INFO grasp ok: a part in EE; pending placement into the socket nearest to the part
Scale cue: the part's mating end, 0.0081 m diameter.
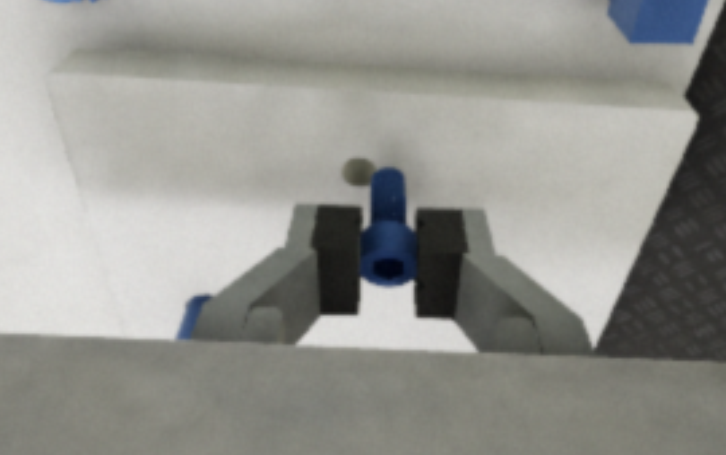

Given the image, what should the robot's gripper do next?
Swing the part's tail end 5° closer to the camera, pivoting on its leading end. Shift the part 7 mm left and 2 mm farther from the camera. Then guide it straight in.
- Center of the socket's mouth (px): [359, 172]
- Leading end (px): [387, 178]
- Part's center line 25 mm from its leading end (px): [388, 258]
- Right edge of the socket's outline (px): [376, 173]
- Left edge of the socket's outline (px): [341, 171]
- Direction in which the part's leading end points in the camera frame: [0.05, -0.65, 0.76]
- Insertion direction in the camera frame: [0.06, -0.59, 0.81]
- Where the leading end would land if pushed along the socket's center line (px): [388, 166]
